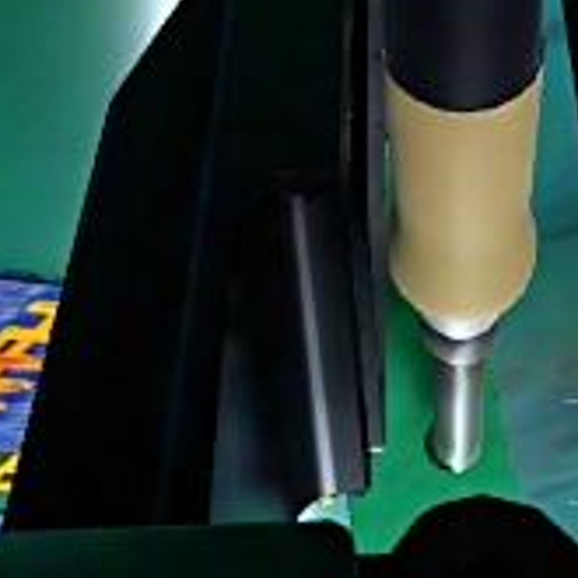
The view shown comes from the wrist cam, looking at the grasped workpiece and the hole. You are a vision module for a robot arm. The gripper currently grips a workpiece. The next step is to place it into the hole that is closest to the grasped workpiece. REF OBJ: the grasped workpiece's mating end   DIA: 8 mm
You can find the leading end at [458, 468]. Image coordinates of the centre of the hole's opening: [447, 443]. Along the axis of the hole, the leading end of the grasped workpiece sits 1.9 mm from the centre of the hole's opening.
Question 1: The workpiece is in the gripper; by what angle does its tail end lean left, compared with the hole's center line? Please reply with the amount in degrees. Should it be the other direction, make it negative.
0

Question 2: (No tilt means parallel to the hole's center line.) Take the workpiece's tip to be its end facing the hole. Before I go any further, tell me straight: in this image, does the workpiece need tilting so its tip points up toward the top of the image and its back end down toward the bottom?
Yes

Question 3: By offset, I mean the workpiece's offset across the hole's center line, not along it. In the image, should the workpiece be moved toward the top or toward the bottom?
Top

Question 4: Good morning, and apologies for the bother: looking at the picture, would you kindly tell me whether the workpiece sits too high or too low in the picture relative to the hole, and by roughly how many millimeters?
Too low, by 4.6 mm

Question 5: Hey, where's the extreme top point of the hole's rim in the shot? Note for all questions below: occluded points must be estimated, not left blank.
[446, 417]

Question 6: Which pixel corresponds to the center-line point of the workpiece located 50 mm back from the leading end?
[459, 344]

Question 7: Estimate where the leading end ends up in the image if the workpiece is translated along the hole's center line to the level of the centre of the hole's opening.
[458, 471]

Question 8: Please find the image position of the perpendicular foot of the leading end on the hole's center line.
[447, 440]

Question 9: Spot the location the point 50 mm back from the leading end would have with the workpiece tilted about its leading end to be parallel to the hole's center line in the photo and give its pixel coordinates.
[458, 371]
